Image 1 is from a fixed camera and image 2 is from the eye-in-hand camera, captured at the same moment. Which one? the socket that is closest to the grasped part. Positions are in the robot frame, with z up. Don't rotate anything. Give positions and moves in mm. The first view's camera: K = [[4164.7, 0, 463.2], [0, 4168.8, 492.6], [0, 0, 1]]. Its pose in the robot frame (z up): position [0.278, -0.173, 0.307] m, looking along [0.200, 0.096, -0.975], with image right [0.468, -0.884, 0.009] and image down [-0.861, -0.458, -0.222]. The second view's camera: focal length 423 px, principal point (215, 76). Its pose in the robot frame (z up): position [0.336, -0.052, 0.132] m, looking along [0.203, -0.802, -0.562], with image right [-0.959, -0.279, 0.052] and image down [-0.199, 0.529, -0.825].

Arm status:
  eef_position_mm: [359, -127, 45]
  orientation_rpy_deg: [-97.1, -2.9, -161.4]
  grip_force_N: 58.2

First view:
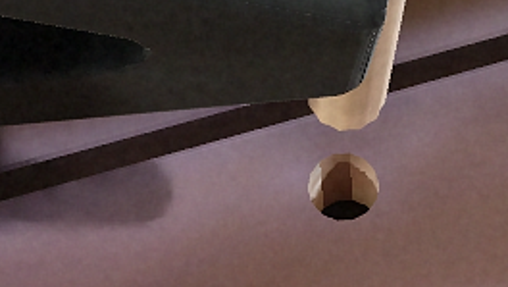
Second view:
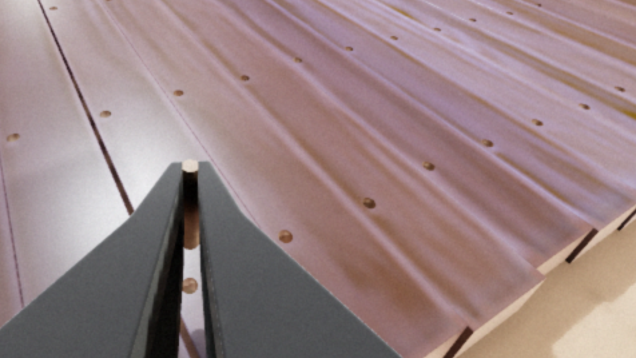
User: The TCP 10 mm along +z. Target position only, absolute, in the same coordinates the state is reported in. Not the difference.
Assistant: [359, -127, 55]
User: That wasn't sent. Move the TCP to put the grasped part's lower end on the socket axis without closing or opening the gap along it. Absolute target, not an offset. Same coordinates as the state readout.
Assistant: [359, -127, 45]
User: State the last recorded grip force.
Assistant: 58.2 N
